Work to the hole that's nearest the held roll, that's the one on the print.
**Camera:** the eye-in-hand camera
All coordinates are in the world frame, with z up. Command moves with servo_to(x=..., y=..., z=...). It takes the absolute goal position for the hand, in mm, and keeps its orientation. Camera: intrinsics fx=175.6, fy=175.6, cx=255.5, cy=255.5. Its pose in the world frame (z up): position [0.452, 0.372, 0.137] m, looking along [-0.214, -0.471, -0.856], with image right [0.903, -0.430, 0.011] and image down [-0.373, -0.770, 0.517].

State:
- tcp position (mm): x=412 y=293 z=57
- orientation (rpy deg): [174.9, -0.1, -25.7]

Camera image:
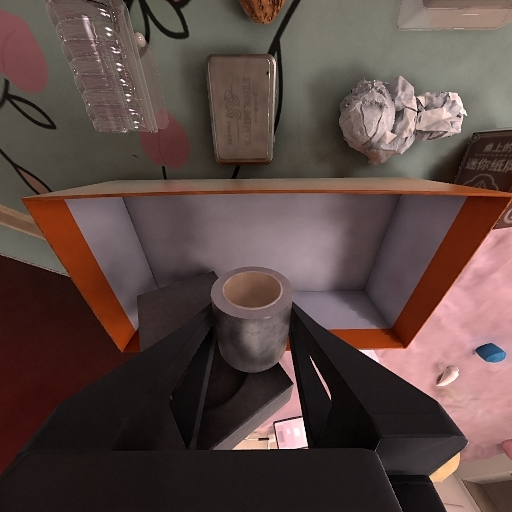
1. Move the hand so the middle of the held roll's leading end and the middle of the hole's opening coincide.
servo_to(x=386, y=302, z=69)
